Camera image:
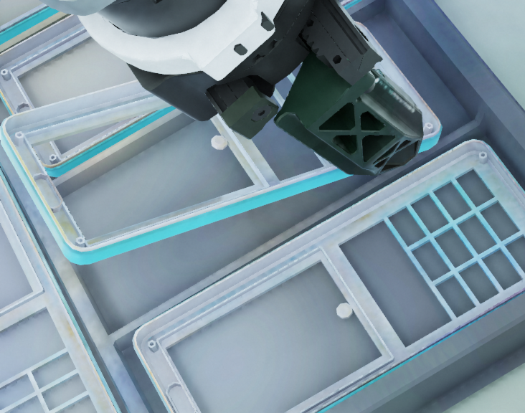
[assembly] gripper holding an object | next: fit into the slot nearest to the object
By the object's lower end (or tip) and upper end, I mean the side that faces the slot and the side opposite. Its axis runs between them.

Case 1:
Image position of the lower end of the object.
(225, 141)
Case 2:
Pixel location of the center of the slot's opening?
(252, 157)
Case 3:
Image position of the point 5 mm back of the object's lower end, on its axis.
(228, 131)
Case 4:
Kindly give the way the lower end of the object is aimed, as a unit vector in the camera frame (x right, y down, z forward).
[-0.17, 0.63, 0.76]
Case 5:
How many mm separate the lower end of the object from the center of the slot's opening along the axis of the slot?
27.5 mm
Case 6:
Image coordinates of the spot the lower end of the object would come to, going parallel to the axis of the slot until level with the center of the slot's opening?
(242, 184)
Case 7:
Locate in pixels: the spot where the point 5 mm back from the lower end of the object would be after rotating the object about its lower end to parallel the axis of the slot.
(222, 133)
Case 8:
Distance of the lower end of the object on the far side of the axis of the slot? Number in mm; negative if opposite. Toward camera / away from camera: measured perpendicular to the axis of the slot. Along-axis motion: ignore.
-8.8
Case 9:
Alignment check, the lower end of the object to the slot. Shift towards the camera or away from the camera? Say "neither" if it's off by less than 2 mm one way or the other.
Away
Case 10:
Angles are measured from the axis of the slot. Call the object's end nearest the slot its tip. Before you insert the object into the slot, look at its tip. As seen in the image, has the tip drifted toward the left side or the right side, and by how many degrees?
The left side, 22 degrees
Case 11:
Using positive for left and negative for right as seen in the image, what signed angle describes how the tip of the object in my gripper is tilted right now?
22°
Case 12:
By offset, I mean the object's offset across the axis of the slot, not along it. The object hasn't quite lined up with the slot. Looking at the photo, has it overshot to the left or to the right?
It has overshot to the left.
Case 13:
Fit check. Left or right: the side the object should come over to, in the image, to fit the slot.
Right
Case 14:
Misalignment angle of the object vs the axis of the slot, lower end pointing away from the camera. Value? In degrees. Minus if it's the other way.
-5
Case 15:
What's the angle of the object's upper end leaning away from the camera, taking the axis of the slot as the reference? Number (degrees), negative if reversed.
5
